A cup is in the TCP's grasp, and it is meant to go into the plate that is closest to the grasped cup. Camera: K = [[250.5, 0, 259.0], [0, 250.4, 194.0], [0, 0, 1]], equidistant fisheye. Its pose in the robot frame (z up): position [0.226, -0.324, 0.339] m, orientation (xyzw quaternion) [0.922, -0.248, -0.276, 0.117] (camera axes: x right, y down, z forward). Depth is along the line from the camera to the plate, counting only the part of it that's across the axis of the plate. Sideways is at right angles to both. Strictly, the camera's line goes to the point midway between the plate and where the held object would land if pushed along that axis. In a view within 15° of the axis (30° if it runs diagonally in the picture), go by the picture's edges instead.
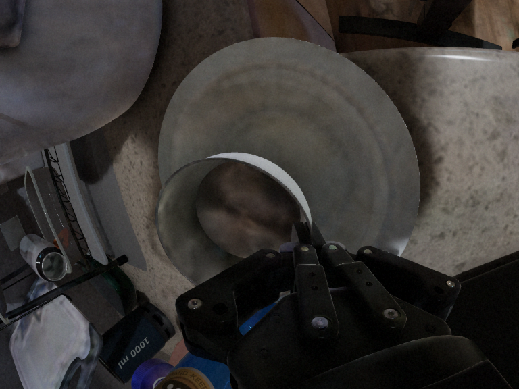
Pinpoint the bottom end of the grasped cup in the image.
(245, 213)
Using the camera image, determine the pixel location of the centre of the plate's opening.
(261, 193)
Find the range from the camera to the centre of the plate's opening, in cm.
19.6 cm
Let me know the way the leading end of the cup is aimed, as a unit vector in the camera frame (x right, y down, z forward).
[0.24, -0.37, 0.90]
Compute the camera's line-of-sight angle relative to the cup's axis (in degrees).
31.6
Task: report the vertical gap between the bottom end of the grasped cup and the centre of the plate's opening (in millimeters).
11.6
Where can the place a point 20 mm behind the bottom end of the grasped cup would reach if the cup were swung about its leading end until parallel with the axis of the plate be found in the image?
(231, 225)
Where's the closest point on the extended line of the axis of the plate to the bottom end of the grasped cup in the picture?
(254, 199)
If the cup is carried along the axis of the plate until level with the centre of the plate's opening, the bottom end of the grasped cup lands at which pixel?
(252, 207)
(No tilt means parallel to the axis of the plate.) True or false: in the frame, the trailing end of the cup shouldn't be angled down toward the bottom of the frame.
True
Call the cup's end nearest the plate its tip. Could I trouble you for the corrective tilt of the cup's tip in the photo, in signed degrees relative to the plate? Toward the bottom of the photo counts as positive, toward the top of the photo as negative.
+8.4°
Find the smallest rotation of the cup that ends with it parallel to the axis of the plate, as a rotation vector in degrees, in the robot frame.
[-7, -11, 0]
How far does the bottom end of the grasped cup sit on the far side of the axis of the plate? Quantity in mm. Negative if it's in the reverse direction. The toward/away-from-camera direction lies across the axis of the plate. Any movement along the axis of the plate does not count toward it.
15.5
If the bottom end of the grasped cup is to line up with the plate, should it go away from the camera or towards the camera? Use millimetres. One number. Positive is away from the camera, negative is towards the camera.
-15.5
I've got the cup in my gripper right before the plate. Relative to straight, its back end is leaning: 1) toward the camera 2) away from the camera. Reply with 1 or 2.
1
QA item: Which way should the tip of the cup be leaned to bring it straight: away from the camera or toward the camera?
The tip should be leaned 9.7° toward the camera.
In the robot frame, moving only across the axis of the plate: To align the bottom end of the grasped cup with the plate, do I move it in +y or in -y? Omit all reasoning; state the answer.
+y
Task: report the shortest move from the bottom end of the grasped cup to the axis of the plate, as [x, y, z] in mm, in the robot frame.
[14.6, 6.7, 0.0]
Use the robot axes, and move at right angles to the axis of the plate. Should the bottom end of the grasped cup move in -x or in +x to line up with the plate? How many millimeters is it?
14.6 mm +x
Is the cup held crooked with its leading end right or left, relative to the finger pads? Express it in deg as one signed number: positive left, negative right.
-14.8
